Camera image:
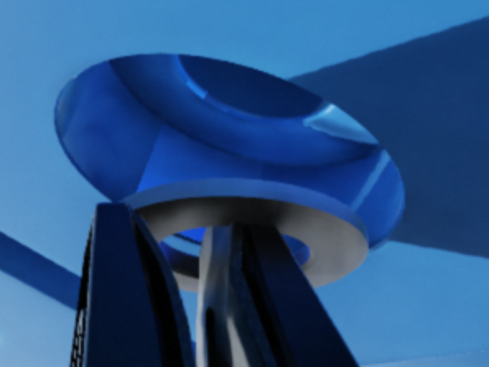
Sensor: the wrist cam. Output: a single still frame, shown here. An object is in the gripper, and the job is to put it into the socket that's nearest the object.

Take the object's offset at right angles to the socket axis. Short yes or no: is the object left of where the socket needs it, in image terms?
No

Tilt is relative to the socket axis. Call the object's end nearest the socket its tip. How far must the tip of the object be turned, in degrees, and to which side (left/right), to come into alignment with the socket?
14 degrees, right

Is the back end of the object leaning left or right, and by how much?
Right, 14°

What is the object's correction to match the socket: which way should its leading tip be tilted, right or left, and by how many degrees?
Right, 14 degrees

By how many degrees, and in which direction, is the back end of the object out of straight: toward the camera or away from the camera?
4°, away from the camera

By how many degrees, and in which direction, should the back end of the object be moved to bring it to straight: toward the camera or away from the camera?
4°, toward the camera

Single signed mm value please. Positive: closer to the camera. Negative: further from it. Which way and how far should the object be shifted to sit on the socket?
4.2
